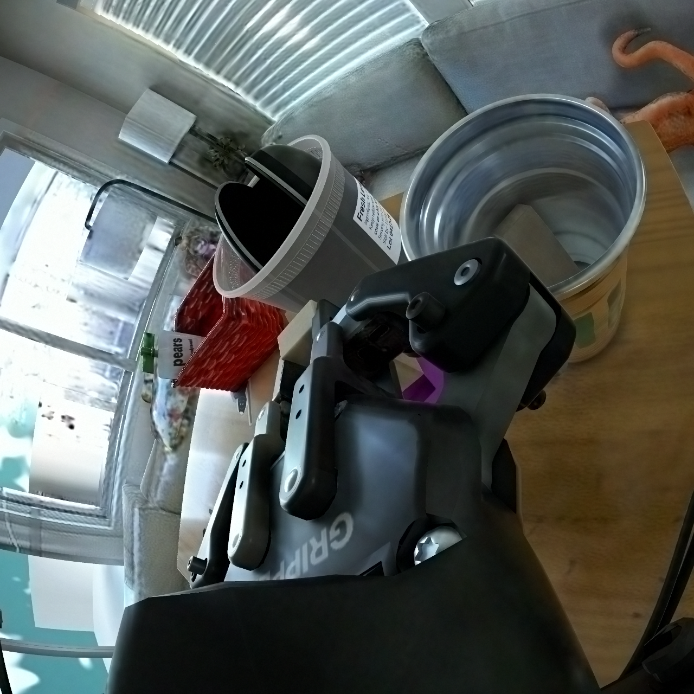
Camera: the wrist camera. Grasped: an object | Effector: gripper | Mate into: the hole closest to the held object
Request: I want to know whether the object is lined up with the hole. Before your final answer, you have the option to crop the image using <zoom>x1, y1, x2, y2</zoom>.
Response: <zoom>270, 240, 500, 470</zoom>
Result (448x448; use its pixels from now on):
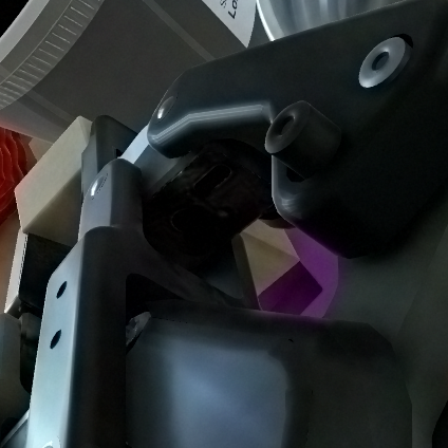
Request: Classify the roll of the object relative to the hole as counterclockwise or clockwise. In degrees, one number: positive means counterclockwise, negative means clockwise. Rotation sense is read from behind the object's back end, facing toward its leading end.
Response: -10
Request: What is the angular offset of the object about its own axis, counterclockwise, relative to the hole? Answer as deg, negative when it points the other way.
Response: -10
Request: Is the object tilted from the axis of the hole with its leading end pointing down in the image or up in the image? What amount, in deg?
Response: Down, 2°
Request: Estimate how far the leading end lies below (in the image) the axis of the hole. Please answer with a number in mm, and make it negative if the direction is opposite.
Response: -7.3
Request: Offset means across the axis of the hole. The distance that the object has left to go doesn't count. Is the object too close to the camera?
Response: Yes.
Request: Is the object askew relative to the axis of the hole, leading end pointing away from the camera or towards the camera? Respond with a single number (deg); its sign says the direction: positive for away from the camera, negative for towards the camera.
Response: -4
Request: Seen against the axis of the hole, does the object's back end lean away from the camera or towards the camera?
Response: Away
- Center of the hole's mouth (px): (281, 302)
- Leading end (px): (259, 268)
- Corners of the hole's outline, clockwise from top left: (295, 255), (323, 289), (267, 348), (241, 313)
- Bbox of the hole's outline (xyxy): [241, 255, 323, 348]
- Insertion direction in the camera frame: [0.67, 0.29, 0.68]
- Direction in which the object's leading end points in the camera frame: [0.71, 0.33, 0.63]
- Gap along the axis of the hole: 27.8 mm
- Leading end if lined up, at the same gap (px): (232, 284)
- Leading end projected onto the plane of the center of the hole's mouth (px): (306, 287)
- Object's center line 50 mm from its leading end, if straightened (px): (141, 220)
